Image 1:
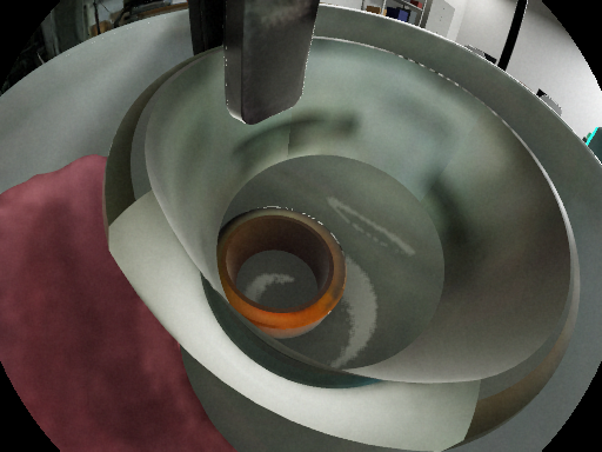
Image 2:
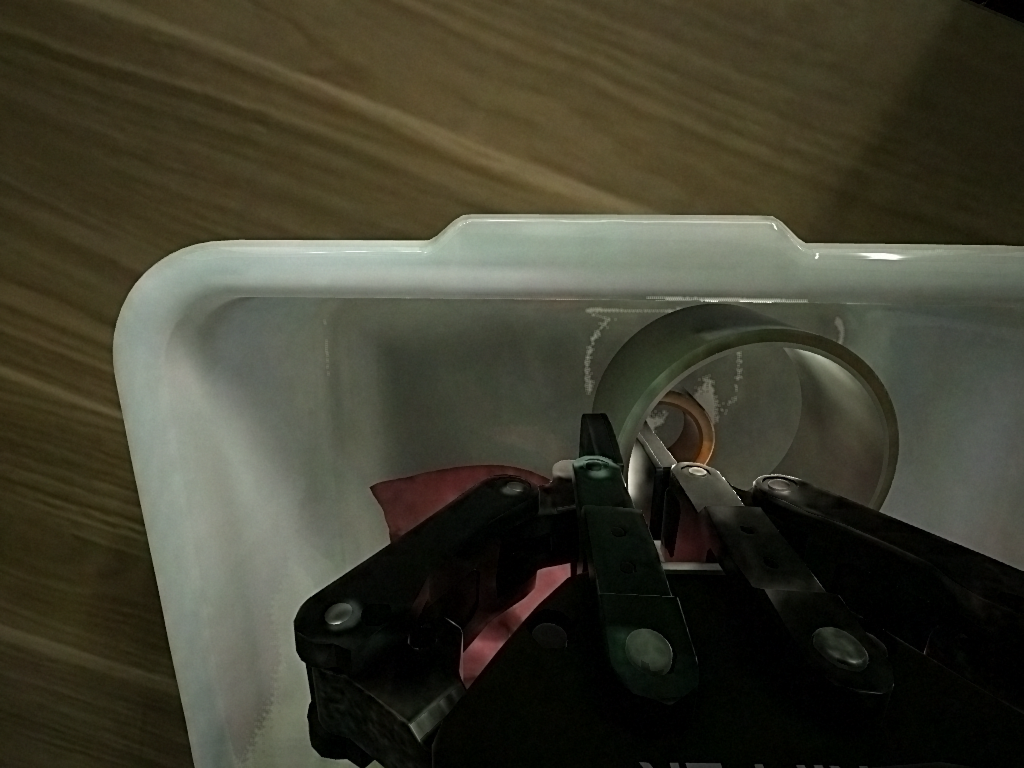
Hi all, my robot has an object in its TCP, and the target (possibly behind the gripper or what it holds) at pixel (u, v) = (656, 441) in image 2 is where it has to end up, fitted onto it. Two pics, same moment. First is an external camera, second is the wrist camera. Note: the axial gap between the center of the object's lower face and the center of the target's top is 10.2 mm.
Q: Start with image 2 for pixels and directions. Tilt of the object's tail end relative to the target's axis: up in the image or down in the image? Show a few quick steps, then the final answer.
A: Leading end at (701, 417)
30 mm back along its center line: (733, 450)
If it were straight, that would be at (729, 447)
The difference has a component of 3.0 px down in the image
At about 2.87 px/mm, that's 3.0 / 2.87 = 1.0 mm
Its tail end leans asin(1.0 / 30) = 2° that way, so its leading end points up in the image
Answer: Down

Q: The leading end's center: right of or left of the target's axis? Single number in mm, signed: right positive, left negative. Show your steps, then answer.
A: Leading end at (701, 417), target at (656, 441)
Gap along the axis ≈ 10.2 mm
Pushed straight on, it lands at (694, 408)
Its miss has a component of 35.3 px right
Scale that way ≈ 2.51 px/mm
Offset = 35.3 / 2.51 = 14.1 mm
Answer: +14.1

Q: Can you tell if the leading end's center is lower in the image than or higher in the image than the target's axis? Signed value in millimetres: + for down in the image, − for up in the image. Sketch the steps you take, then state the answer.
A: Leading end at (701, 417), target at (656, 441)
Gap along the axis ≈ 10.2 mm
Pushed straight on, it lands at (694, 408)
Its miss has a component of 33.3 px up in the image
Scale that way ≈ 2.33 px/mm
Offset = 33.3 / 2.33 = 14.3 mm
Answer: -14.3
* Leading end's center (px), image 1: (344, 236)
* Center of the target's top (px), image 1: (278, 258)
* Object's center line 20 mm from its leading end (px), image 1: (367, 194)
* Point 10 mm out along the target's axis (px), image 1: (278, 242)
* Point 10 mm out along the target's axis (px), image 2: (661, 450)
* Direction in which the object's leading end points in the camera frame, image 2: [0.01, -0.30, 0.95]
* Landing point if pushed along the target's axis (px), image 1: (337, 253)

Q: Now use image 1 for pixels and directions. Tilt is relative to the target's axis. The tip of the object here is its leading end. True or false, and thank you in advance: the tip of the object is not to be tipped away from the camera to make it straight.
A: True
